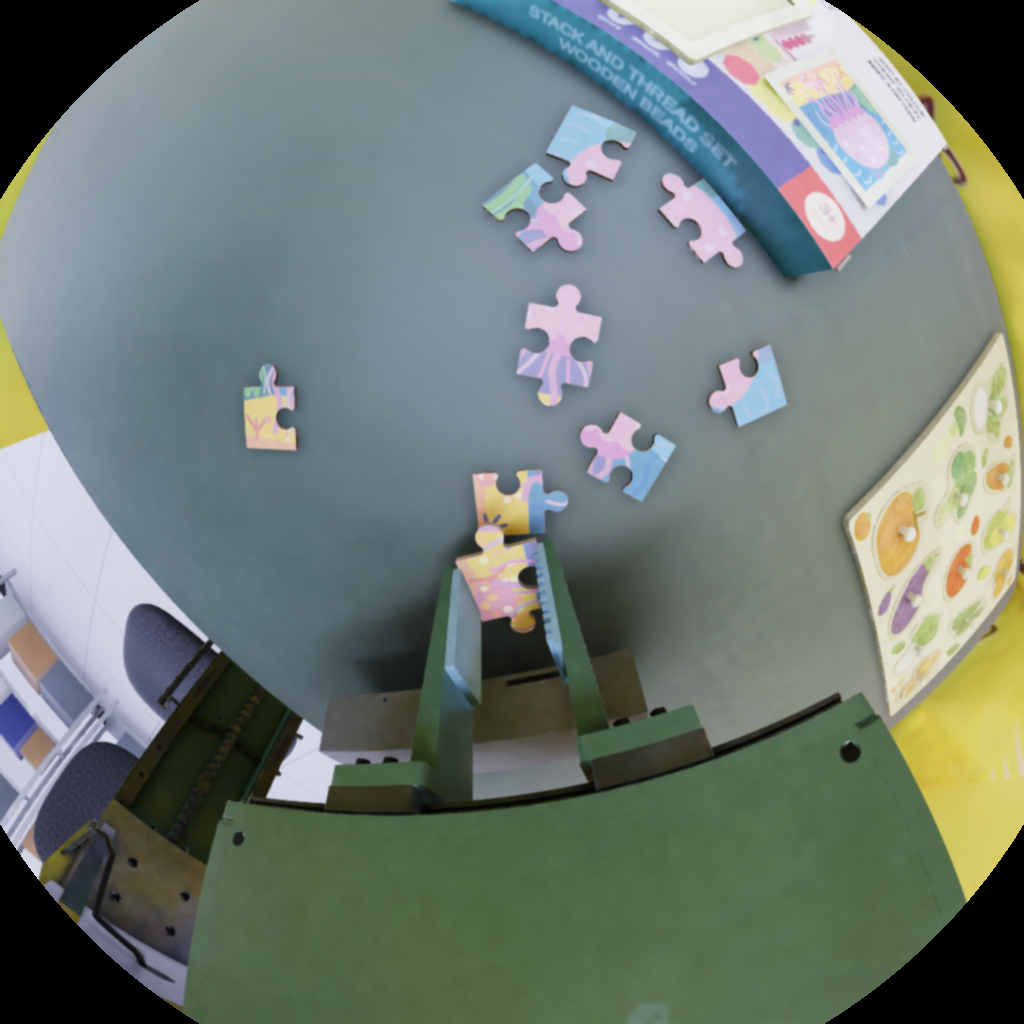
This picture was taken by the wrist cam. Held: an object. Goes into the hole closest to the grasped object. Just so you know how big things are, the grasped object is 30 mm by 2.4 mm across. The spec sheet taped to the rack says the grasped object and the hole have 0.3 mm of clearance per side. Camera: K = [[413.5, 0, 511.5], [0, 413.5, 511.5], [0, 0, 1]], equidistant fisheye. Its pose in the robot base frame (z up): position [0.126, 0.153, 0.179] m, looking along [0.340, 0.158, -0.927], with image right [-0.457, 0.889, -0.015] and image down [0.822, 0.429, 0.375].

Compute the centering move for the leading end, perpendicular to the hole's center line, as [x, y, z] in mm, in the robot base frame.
[2.7, 1.6, 9.7]

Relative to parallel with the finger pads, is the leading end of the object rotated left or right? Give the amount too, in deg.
0°

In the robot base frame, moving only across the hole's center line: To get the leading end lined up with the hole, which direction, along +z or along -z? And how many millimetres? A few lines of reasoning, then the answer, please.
Move right ≈ -3.4 mm, along [-0.72, 0.65, -0.26]
Move farther from the camera ≈ -9.6 mm, along [-0.03, -0.40, -0.92]
z: -3.4 × -0.26 + -9.6 × -0.92 = 9.7 mm
=> +z, 9.7 mm

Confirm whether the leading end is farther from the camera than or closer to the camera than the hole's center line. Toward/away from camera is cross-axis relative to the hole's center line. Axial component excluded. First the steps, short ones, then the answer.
Leading end at (526, 630), hole at (539, 677)
Gap along the axis ≈ 23.4 mm
Pushed straight in, it lands at (538, 657)
Its miss has a component of 18.4 px farther from the camera
Scale that way ≈ 1.91 px/mm
Offset = 18.4 / 1.91 = 9.6 mm
=> farther

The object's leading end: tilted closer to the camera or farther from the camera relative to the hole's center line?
closer

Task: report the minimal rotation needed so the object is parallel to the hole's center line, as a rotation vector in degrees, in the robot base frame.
[-9, 9, -1]

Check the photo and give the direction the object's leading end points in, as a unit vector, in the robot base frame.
[0.71, 0.69, -0.08]
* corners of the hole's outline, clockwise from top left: (505, 680), (573, 667), (574, 673), (506, 686)
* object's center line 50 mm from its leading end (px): (486, 527)
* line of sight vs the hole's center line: 29°
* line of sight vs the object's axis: 49°
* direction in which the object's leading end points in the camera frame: [0.29, 0.86, 0.43]
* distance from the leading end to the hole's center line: 10.2 mm
